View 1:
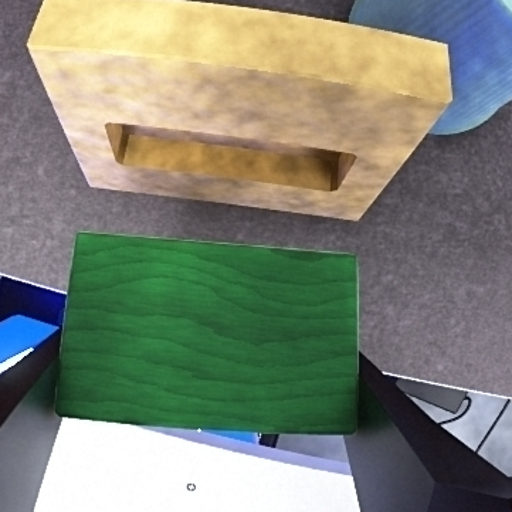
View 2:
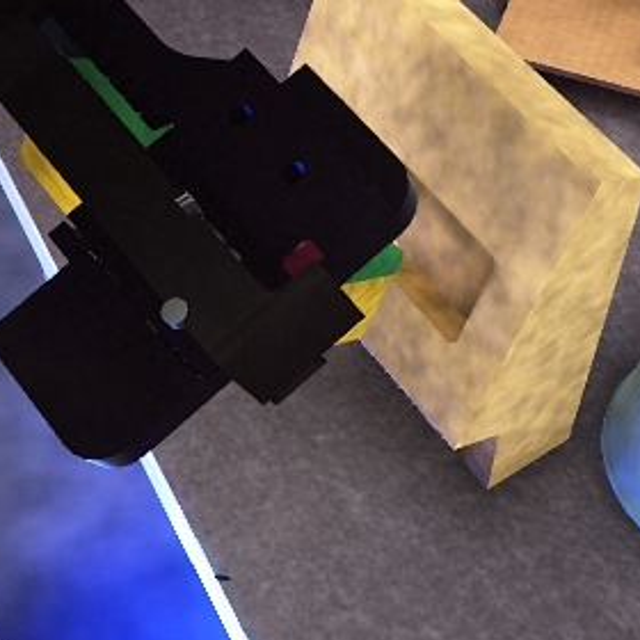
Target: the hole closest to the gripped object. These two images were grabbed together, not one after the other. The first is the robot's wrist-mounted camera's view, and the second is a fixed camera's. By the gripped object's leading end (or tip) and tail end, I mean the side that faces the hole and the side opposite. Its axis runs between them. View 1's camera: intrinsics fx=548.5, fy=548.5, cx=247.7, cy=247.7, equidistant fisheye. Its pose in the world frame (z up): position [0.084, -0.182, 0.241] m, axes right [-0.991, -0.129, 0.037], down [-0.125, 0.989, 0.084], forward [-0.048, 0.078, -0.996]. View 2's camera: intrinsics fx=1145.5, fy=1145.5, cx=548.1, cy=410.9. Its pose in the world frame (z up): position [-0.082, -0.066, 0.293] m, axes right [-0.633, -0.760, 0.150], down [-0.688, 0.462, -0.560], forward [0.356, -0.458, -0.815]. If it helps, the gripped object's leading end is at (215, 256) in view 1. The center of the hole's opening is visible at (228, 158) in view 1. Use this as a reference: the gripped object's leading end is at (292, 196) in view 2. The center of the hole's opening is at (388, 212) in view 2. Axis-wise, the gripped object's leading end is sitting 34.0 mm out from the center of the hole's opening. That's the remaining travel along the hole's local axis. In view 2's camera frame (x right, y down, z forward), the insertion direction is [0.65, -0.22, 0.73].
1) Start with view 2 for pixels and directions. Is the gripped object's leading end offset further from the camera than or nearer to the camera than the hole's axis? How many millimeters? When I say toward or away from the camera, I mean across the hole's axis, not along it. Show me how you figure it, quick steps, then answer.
View 2: leading end at (292, 196), hole at (388, 212)
View 1: leading end at (215, 256), hole at (228, 158)
Let g be the gap along the axis, d the offset away from view 2's camera, and s the offset downward in view 2
s ≈ -6.7 mm
In view 2 it looks 21.5 mm out along the axis: 0.75 g + 0.66 d + 0.01 s = 21.5
In view 1 it looks 0.0 mm across the axis (right is positive): -0.73 d + 0.68 s = 0.0
Solving: g = 34.2 mm, d = -6.2 mm
Answer: nearer, 6.2 mm
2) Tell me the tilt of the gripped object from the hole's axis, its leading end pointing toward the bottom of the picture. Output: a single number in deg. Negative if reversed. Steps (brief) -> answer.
Leading end at (292, 196)
10 mm back along its center line: (258, 200)
If it were straight, that would be at (256, 199)
The difference has a component of 0.5 px toward the bottom of the picture
At about 4.51 px/mm, that's 0.5 / 4.51 = 0.1 mm
Its tail end leans asin(0.1 / 10) = 1° that way, so its leading end points toward the top of the picture
Answer: -1
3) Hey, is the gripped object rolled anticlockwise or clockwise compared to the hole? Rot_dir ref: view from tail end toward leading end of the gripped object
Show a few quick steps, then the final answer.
Across its leading end, its midline runs from (273, 239) to (311, 150)
Matched to the hole, that would run from (274, 240) to (310, 149)
So it's rolled about 2° clockwise
Answer: clockwise
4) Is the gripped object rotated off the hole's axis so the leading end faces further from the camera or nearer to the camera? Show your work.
Leading end at (292, 196)
10 mm back along its center line: (258, 200)
If it were straight, that would be at (256, 199)
The difference has a component of 1.8 px nearer to the camera
At about 2.59 px/mm, that's 1.8 / 2.59 = 0.7 mm
Its tail end leans asin(0.7 / 10) = 4° that way, so its leading end points further from the camera
Answer: further
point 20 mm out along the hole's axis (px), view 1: (220, 219)
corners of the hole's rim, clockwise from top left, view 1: (103, 121), (358, 154), (335, 192), (116, 164)
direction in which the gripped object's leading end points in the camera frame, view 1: [0.05, -0.94, 0.33]
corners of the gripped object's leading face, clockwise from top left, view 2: (221, 54), (409, 254), (364, 340), (189, 145)
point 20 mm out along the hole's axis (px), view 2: (327, 220)
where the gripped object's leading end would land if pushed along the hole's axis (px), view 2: (400, 184)
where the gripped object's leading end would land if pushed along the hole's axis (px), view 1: (230, 144)
